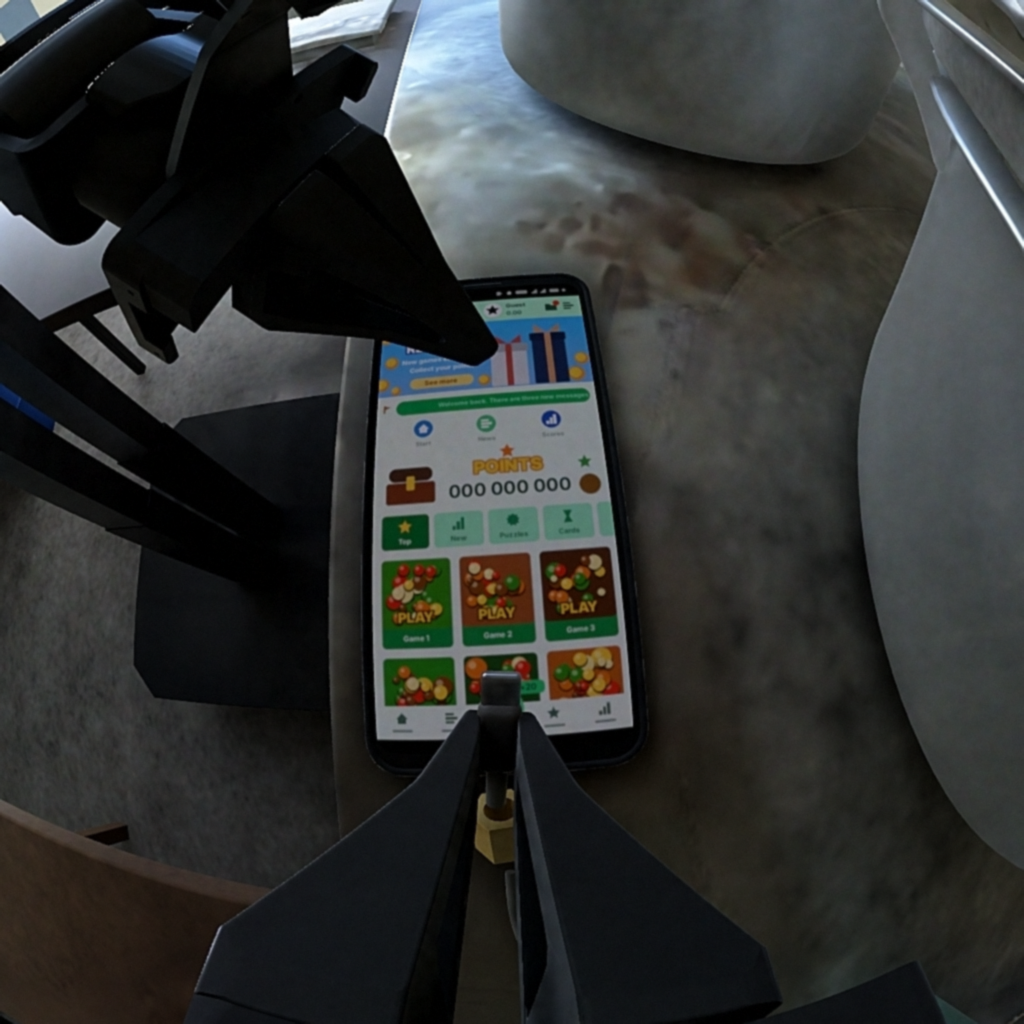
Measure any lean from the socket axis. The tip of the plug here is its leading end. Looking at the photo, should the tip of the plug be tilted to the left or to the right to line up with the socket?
To the right.

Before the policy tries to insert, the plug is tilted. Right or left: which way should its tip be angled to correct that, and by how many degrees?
Right, 7 degrees

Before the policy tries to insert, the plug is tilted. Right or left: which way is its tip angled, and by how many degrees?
Left, 7 degrees

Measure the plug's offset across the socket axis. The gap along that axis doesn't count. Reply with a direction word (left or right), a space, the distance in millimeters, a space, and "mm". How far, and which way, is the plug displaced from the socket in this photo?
left 0.9 mm

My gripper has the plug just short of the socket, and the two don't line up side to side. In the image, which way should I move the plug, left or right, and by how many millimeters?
Right, 0.9 mm

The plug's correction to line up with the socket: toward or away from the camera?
Away
